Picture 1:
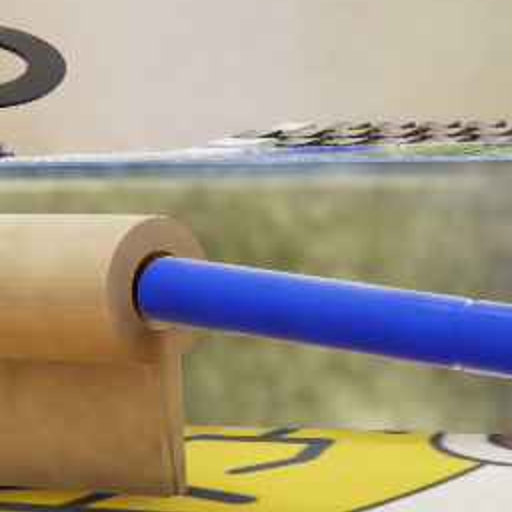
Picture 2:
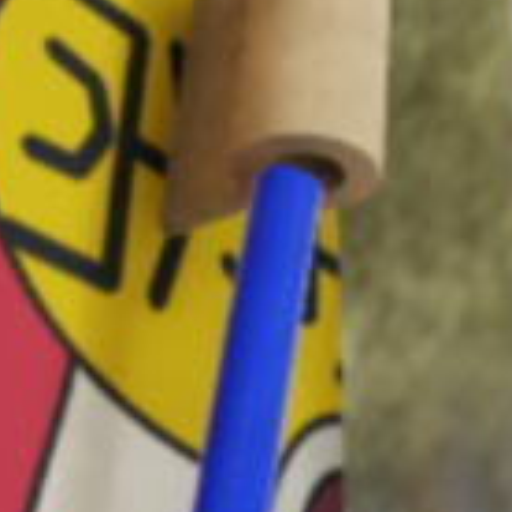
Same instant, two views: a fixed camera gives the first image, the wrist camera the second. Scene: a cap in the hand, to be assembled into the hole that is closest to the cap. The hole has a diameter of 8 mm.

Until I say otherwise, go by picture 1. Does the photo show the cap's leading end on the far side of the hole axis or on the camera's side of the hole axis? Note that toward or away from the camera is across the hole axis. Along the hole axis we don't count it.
Camera's side

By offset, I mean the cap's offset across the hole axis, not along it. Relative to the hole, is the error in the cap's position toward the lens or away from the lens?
Toward the lens

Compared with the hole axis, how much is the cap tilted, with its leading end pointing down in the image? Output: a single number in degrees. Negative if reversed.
-6

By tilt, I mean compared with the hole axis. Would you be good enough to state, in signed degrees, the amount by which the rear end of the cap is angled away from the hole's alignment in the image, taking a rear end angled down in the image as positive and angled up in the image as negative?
+6°

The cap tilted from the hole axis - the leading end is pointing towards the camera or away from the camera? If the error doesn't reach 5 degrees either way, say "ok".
ok
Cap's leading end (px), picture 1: [160, 289]
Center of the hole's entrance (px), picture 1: [160, 290]
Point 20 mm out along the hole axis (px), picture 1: [334, 294]
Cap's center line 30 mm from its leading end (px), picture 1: [431, 329]
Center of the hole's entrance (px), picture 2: [305, 174]
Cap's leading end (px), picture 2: [288, 181]
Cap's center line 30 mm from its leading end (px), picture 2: [233, 494]
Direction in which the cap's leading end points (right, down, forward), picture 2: [0.13, -0.91, 0.39]
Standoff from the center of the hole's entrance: 2.3 mm
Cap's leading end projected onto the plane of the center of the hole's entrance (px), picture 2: [290, 160]
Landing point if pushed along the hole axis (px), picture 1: [141, 288]

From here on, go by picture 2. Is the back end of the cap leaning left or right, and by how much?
Left, 5°

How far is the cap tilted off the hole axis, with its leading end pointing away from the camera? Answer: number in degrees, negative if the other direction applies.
-3

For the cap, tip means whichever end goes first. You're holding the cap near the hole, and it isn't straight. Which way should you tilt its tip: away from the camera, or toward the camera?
away
